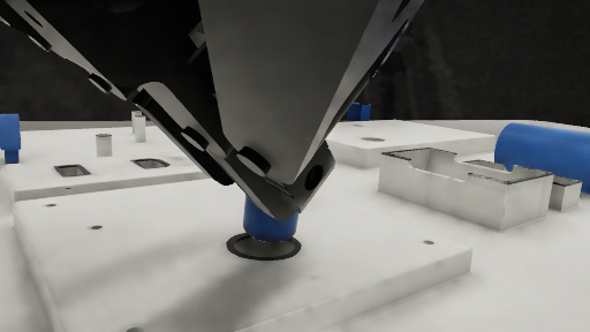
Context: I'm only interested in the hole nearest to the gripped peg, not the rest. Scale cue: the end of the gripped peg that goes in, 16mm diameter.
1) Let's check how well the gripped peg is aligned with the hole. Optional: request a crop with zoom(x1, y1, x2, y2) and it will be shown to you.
zoom(200, 170, 340, 310)
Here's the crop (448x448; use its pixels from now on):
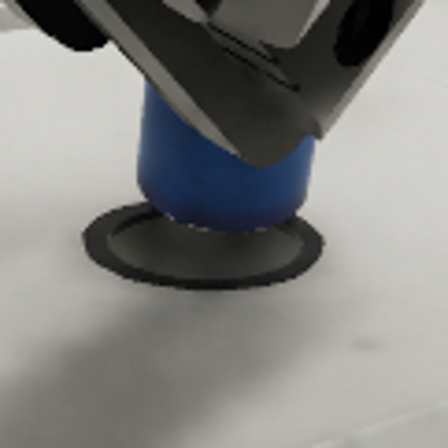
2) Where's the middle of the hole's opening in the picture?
[205, 240]
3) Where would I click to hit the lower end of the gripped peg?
[221, 183]
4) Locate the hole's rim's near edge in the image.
[203, 280]
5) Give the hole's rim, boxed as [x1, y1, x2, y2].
[108, 205, 301, 279]
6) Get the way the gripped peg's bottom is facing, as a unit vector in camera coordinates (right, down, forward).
[-0.13, 0.88, 0.46]
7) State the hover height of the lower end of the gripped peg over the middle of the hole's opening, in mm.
4.2 mm
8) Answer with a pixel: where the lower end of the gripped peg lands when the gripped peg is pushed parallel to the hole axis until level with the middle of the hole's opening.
[220, 225]
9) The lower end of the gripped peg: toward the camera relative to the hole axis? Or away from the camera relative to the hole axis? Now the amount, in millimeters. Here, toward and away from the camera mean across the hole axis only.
away, 3.6 mm
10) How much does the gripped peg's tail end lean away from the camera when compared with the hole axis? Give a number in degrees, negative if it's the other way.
-15
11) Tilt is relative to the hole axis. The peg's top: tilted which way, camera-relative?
Toward the camera.
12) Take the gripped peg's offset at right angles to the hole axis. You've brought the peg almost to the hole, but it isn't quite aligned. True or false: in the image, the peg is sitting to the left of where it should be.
False
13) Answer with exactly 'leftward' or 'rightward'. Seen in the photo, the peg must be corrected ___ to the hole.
leftward
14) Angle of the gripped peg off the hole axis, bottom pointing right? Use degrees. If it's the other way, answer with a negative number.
-4
